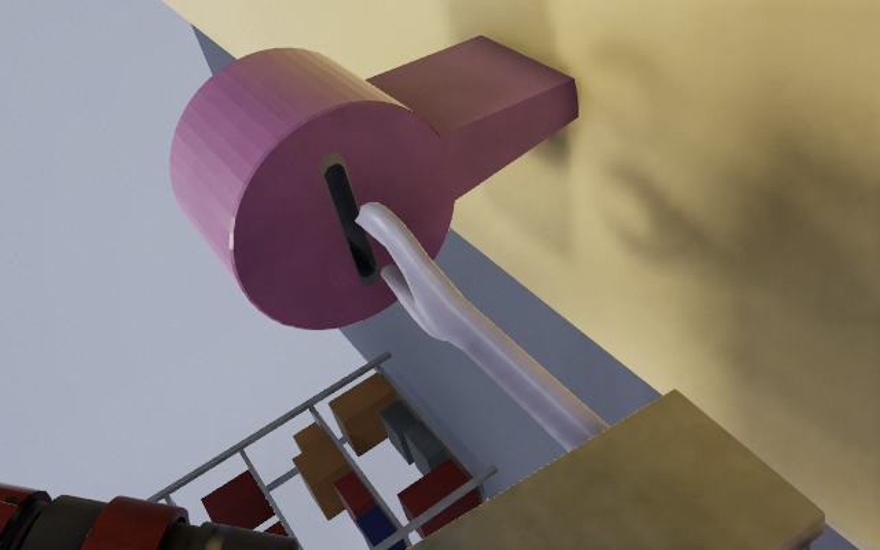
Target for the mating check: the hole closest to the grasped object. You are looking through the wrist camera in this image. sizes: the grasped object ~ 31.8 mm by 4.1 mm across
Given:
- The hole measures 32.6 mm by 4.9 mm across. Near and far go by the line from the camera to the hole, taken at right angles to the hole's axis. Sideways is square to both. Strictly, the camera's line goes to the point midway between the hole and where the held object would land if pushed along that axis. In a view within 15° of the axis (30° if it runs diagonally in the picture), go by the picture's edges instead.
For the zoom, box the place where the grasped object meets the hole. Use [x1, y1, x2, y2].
[240, 0, 700, 460]
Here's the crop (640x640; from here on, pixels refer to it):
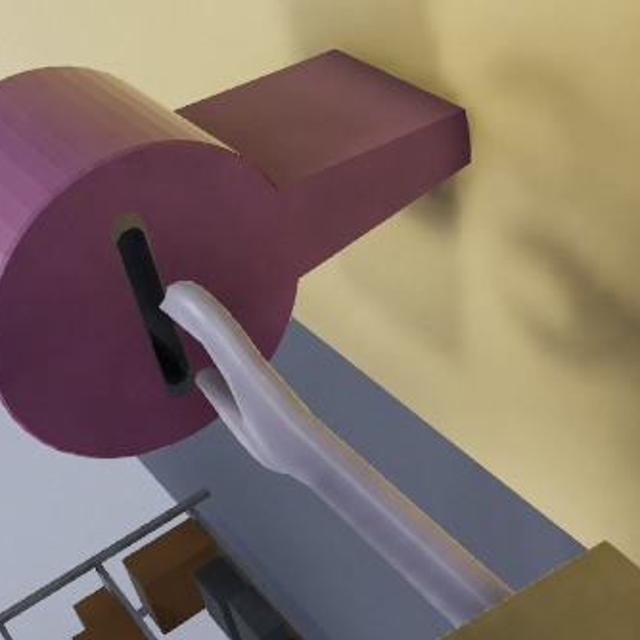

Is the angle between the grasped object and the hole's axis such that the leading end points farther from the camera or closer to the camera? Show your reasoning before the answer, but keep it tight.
If it were straight, the grasped object would be seen about 41° from end-on
It's seen about 36° from end-on
Its tail end leans 41 - 36 = 5° closer to the camera, so its leading end points farther from the camera
So: Farther

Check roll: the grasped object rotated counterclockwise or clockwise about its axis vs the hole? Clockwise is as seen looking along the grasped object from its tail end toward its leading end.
Counterclockwise

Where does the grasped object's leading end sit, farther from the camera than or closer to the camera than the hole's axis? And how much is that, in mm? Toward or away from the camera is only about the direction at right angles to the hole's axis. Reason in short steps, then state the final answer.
Leading end at (184, 334), hole at (155, 310)
Gap along the axis ≈ 14.6 mm
Pushed straight in, it lands at (140, 294)
Its miss has a component of 21.1 px closer to the camera
Scale that way ≈ 4.82 px/mm
Offset = 21.1 / 4.82 = 4.4 mm
So: Closer, 4.4 mm

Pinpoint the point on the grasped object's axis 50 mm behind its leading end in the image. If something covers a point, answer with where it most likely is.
(362, 499)

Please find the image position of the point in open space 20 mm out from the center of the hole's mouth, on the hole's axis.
(215, 366)

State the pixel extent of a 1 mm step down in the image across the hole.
6.0

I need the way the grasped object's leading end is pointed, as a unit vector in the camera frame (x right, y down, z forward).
[-0.49, -0.43, 0.76]

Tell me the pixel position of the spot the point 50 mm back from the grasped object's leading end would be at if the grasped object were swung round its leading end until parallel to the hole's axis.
(378, 512)

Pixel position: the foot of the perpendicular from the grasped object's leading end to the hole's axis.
(198, 350)
